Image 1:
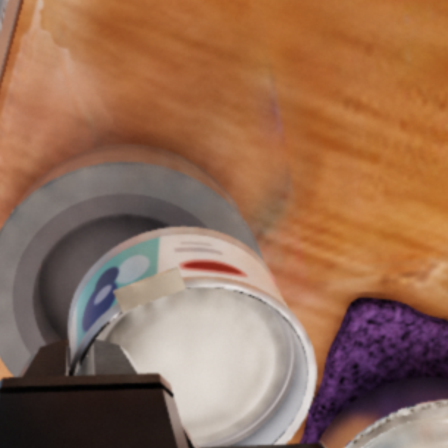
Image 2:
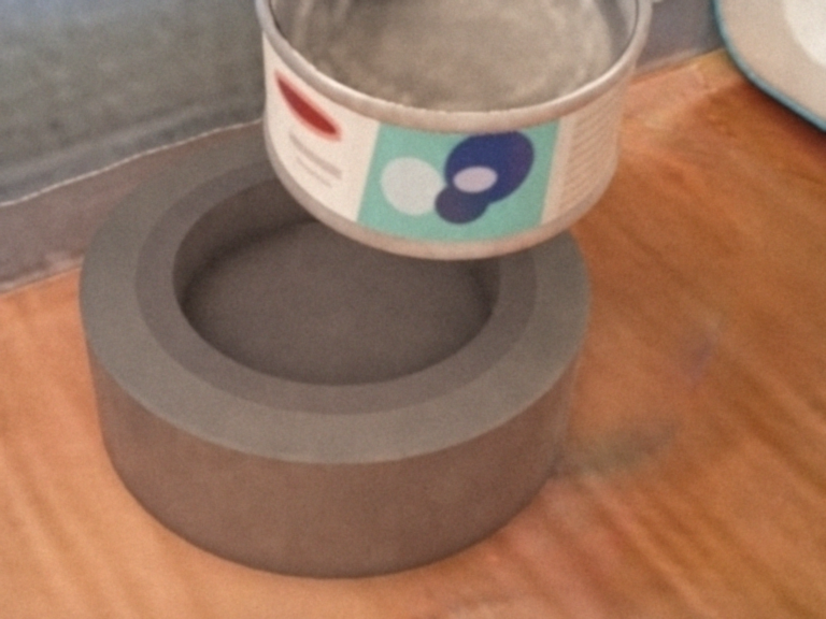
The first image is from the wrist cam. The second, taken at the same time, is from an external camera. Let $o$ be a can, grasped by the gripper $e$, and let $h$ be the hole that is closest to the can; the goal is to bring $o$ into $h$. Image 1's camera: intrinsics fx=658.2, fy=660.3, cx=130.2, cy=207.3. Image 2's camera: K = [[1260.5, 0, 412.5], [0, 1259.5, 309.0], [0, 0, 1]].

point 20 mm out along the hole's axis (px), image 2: (339, 190)
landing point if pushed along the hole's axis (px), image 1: (170, 277)
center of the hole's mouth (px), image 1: (125, 303)
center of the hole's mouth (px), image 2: (338, 268)
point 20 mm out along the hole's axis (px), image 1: (123, 327)
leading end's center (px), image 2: (441, 128)
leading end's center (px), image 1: (175, 323)
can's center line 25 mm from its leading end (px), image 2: (451, 20)
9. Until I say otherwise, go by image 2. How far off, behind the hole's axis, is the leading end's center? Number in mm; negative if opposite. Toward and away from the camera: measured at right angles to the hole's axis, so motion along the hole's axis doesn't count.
-2.4
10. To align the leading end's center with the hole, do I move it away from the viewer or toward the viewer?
away
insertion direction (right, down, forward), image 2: [-0.05, 0.74, 0.67]
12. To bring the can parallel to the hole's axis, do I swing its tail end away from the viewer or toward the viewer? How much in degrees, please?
away, 9°
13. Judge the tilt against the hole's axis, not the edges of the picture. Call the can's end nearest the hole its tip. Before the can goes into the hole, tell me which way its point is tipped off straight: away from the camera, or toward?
Away
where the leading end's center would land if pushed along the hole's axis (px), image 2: (430, 279)
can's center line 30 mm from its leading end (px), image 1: (192, 385)
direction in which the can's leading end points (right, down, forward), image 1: [-0.08, -0.39, 0.92]
